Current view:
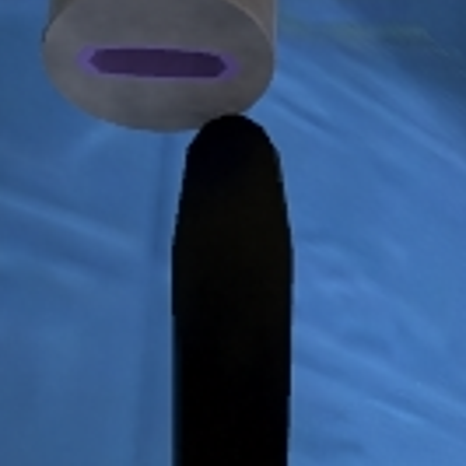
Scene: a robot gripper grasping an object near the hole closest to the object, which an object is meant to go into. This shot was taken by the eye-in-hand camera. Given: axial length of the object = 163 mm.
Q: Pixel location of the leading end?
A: [234, 120]

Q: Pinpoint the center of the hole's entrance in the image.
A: [157, 63]

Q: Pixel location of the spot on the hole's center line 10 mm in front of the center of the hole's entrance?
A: [151, 124]

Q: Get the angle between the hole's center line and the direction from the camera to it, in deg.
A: 47°

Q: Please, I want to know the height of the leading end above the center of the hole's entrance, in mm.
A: 1.2 mm

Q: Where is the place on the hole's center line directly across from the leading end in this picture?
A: [156, 70]

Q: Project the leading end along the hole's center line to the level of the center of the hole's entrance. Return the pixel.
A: [234, 113]

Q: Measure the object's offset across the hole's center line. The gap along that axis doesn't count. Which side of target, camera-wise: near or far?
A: Far.

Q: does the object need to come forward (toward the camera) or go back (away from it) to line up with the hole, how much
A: forward, 8.6 mm

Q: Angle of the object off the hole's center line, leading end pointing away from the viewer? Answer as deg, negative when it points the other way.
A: 1

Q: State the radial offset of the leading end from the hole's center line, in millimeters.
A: 13.0 mm
